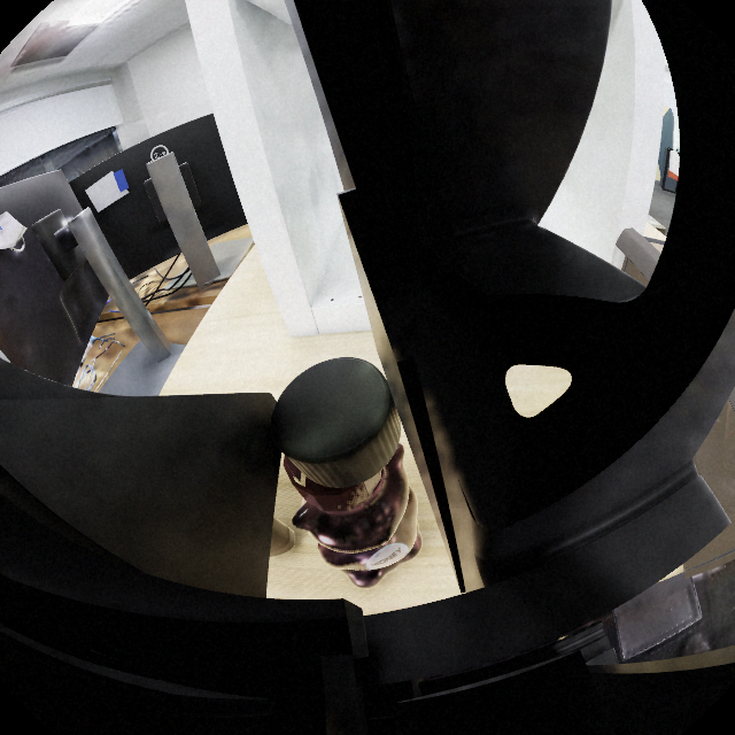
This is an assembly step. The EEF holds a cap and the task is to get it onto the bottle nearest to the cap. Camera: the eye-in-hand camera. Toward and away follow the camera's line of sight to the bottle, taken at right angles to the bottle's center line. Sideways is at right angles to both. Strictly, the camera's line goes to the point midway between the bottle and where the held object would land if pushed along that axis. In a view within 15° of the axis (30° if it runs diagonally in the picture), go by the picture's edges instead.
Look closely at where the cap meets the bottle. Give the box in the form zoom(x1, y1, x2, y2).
zoom(240, 360, 450, 570)
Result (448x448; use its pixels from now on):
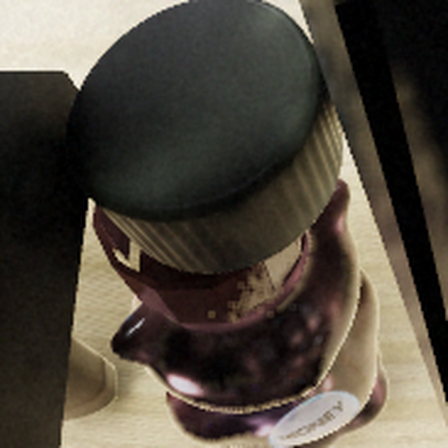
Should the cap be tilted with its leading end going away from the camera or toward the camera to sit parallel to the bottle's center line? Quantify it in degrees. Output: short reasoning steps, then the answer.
Leading end at (224, 158)
20 mm back along its center line: (180, 92)
If it were straight, that would be at (195, 79)
The difference has a component of 5.7 px toward the camera
At about 5.51 px/mm, that's 5.7 / 5.51 = 1.0 mm
Its upper end leans asin(1.0 / 20) = 3° that way, so its leading end points away from the camera
So: toward, 3°
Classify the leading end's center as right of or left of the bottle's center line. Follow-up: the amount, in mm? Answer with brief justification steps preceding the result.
Leading end at (224, 158), bottle at (188, 196)
Gap along the axis ≈ 5.4 mm
Pushed straight on, it lands at (231, 176)
Its miss has a component of 47.3 px right
Scale that way ≈ 6.1 px/mm
Offset = 47.3 / 6.1 = 7.8 mm
So: right, 7.8 mm
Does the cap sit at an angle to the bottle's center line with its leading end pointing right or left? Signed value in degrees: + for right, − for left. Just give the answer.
8
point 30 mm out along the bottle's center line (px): (134, 82)
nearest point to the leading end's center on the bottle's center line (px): (180, 179)
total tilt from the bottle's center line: 8°
